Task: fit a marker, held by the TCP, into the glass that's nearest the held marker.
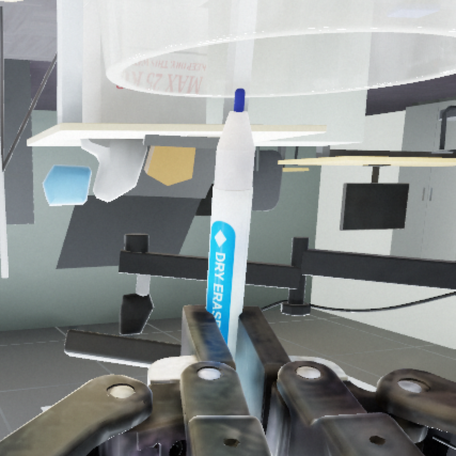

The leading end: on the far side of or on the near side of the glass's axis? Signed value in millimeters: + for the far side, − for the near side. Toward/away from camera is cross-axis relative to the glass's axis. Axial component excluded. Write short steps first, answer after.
Leading end at (240, 88), glass at (289, 73)
Gap along the axis ≈ 1.7 mm
Pushed straight in, it lands at (240, 79)
Its miss has a component of 4.0 px to the far side
Scale that way ≈ 0.73 px/mm
Offset = 4.0 / 0.73 = 5.5 mm
Answer: 5.5
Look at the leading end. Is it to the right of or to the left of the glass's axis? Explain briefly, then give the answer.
Leading end at (240, 88), glass at (289, 73)
Gap along the axis ≈ 1.7 mm
Pushed straight in, it lands at (240, 79)
Its miss has a component of 48.8 px left
Scale that way ≈ 4.71 px/mm
Offset = 48.8 / 4.71 = 10.4 mm
Answer: Left
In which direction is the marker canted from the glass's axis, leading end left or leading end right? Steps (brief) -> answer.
Leading end at (240, 88)
50 mm back along its center line: (225, 294)
If it were straight, that would be at (234, 305)
The difference has a component of 10.6 px left
At about 4.01 px/mm, that's 10.6 / 4.01 = 2.6 mm
Its rear end leans asin(2.6 / 50) = 3° that way, so its leading end points right
Answer: Right
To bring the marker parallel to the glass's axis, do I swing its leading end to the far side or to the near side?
Far side
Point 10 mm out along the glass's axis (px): (287, 122)
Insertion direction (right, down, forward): [-0.02, -0.97, -0.25]
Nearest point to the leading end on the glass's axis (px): (289, 81)
